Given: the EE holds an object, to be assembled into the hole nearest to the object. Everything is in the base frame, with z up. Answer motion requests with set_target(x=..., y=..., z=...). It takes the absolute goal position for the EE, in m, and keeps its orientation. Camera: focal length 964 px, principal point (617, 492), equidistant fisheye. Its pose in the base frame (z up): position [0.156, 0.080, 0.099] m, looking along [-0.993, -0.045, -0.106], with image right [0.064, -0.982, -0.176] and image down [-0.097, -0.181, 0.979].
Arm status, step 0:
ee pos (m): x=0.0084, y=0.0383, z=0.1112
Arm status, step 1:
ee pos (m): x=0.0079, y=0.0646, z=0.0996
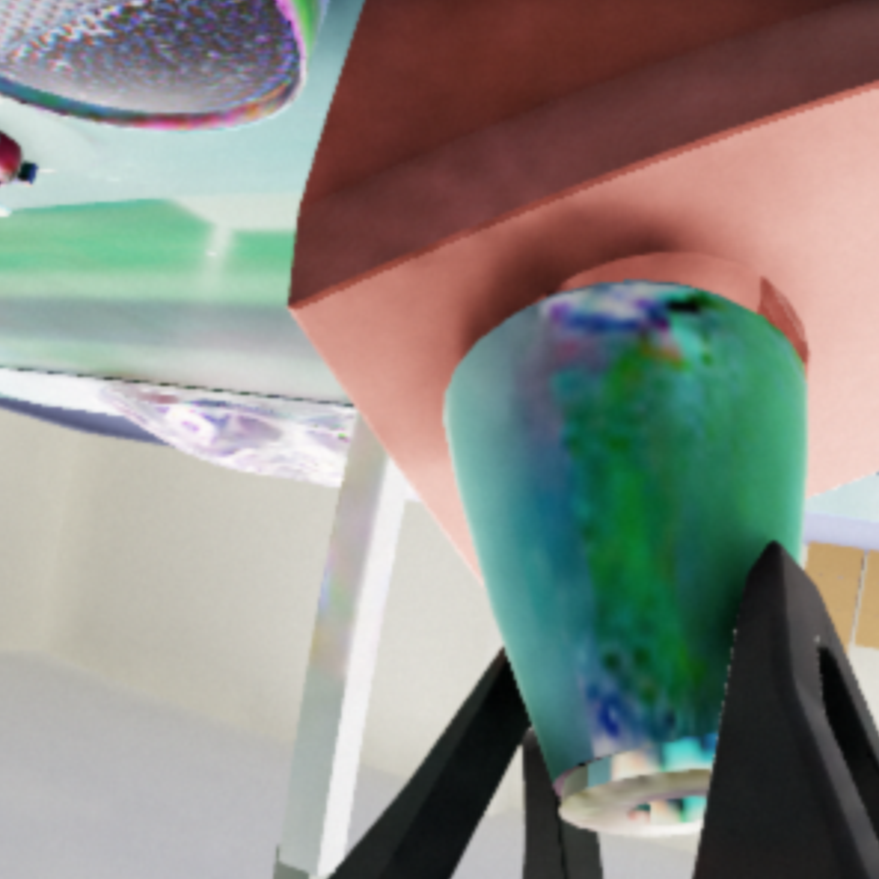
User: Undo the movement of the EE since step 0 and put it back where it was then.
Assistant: set_target(x=0.0084, y=0.0383, z=0.1112)

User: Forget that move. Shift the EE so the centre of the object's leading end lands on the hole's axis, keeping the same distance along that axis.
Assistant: set_target(x=0.0011, y=0.0577, z=0.1024)

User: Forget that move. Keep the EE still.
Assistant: set_target(x=0.0079, y=0.0646, z=0.0996)
